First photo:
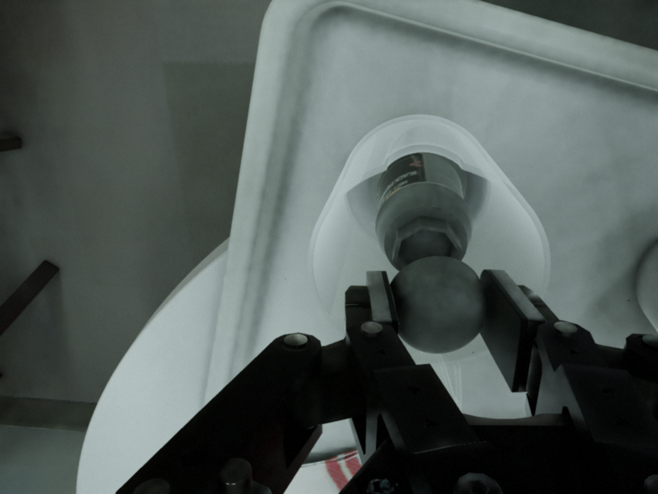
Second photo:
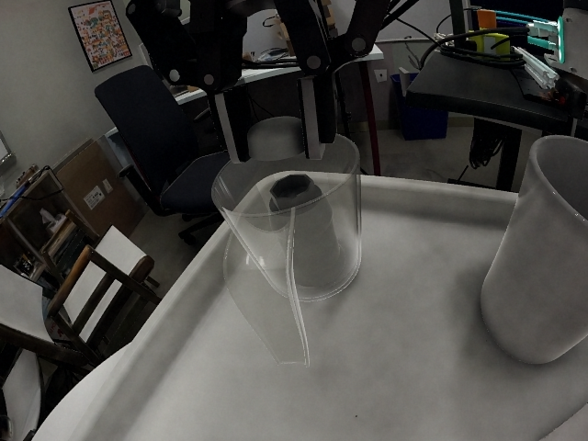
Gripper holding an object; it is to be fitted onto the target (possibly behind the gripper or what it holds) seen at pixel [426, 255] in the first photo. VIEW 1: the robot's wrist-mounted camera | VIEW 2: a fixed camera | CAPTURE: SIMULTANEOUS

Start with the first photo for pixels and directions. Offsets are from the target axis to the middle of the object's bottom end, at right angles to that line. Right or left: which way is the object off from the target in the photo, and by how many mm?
Right, 1 mm
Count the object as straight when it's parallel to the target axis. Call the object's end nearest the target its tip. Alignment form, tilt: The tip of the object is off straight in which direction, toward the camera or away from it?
The tip is off straight by 3° away from the camera.
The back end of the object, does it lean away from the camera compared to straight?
No
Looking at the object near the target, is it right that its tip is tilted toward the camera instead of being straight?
No
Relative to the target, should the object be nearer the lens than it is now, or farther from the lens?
Nearer
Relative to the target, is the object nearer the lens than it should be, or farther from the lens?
Farther
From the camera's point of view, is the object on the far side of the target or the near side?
The far side
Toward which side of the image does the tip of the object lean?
Left
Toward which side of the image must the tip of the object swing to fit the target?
Right
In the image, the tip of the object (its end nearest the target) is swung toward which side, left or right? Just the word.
left
